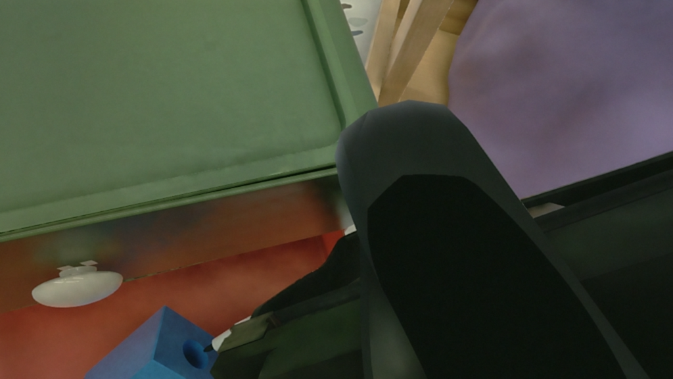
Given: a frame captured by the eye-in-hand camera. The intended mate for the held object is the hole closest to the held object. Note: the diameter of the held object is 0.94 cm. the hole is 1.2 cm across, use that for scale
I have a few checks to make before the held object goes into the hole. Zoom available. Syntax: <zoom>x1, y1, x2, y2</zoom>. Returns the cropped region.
<zoom>150, 279, 250, 379</zoom>
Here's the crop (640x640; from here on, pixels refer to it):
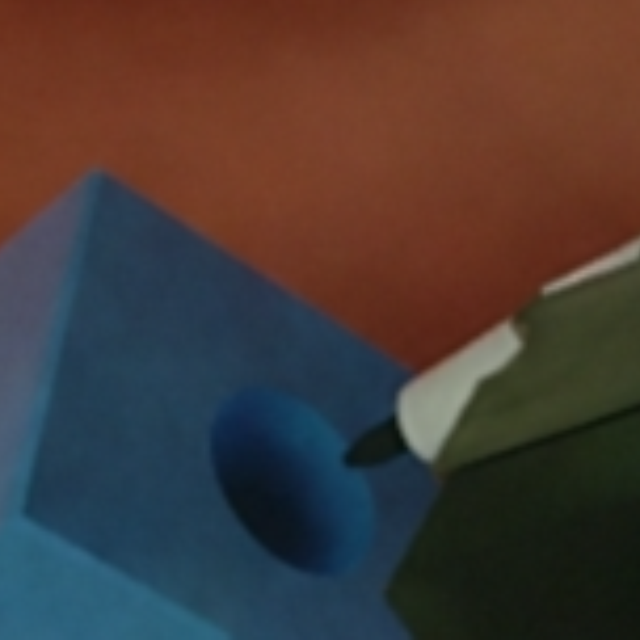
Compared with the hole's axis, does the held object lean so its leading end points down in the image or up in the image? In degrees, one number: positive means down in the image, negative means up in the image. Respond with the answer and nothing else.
-12.6
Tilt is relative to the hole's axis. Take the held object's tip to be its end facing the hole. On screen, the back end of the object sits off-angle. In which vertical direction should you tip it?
Up
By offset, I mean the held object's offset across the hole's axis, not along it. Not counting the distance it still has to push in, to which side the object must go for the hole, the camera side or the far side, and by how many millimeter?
To the camera side, 1.5 mm.
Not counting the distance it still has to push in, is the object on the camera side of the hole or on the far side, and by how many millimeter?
On the far side, 1.5 mm.
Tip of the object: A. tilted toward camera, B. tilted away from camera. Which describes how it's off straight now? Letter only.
A
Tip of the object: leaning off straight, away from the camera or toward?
Toward
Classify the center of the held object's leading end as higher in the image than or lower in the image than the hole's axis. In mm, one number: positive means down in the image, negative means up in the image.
+1.1
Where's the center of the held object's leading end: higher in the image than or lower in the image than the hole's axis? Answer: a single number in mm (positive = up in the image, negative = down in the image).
-1.1
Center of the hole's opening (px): (294, 480)
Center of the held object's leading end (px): (346, 461)
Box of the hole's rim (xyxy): [210, 388, 373, 576]
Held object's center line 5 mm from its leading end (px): (421, 423)
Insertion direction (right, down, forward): [-0.76, 0.65, 0.10]
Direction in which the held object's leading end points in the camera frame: [-0.88, 0.46, 0.07]
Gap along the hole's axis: 2.2 mm
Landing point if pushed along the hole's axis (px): (318, 484)
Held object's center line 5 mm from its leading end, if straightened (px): (409, 408)
